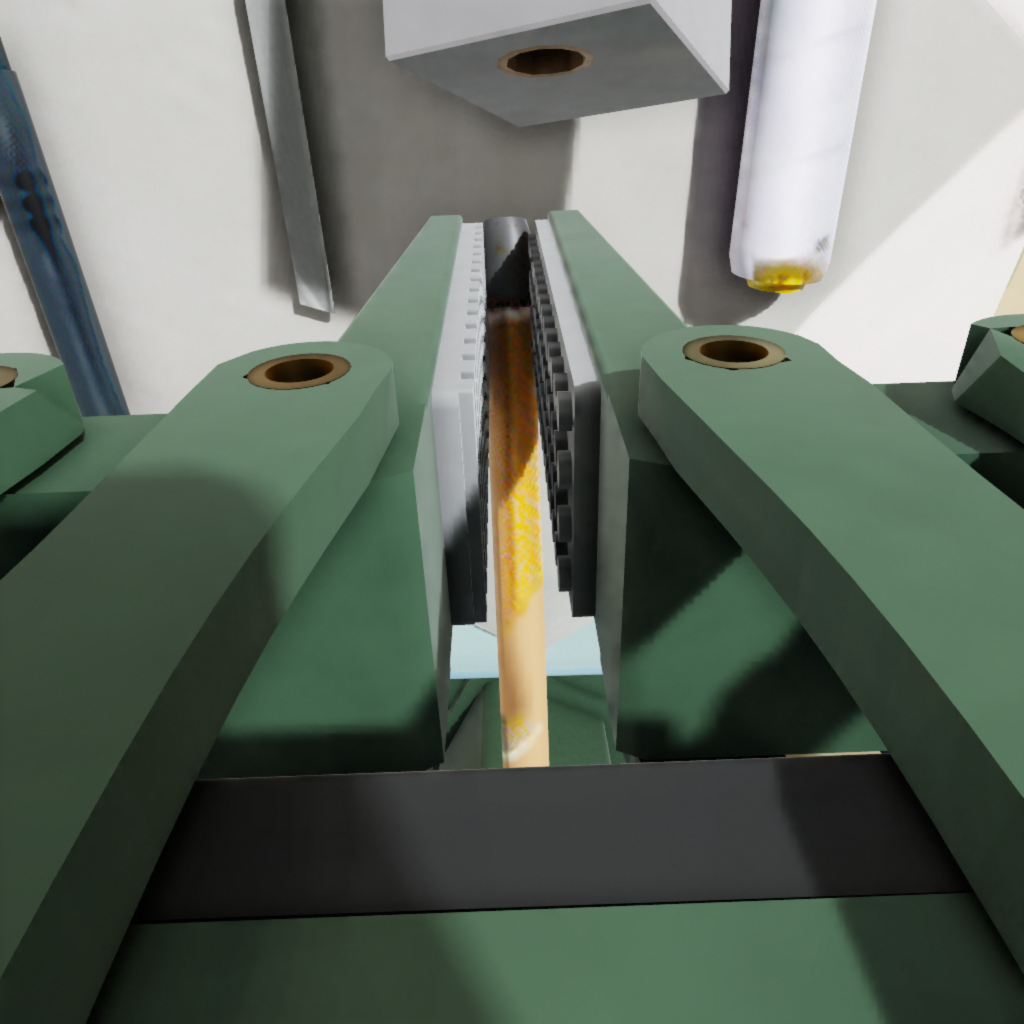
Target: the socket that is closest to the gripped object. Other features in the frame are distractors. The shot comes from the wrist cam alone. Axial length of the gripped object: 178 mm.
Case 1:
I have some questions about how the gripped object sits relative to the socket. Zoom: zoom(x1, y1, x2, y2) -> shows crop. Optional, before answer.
zoom(260, 0, 800, 540)
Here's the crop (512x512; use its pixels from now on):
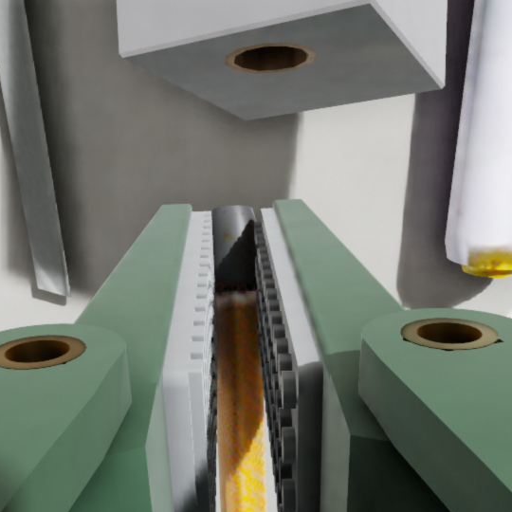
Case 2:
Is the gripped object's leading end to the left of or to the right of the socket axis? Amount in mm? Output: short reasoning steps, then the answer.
Leading end at (232, 208), socket at (270, 59)
Gap along the axis ≈ 20.9 mm
Pushed straight in, it lands at (228, 65)
Its miss has a component of 42.6 px to the left
Scale that way ≈ 6.56 px/mm
Offset = 42.6 / 6.56 = 6.5 mm
So: 6.5 mm left
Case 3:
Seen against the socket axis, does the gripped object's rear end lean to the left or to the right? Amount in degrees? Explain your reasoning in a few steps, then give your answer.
Leading end at (232, 208)
30 mm back along its center line: (239, 397)
If it were straight, that would be at (236, 396)
The difference has a component of 2.5 px to the right
At about 5.96 px/mm, that's 2.5 / 5.96 = 0.4 mm
Its rear end leans asin(0.4 / 30) = 1° that way, so its leading end points to the left
So: 1° right
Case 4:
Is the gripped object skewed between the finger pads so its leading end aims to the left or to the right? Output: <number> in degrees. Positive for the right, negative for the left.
0
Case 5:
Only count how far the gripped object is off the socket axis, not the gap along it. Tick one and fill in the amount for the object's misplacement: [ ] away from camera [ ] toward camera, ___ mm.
Away from camera, 2.3 mm
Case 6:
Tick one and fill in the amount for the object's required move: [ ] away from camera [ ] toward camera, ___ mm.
Toward camera, 2.3 mm
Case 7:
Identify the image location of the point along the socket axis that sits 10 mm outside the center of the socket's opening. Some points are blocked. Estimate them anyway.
(272, 130)
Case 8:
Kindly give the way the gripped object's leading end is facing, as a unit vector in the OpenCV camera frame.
[-0.04, -0.98, -0.19]
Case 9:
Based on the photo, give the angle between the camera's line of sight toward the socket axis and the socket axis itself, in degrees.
73
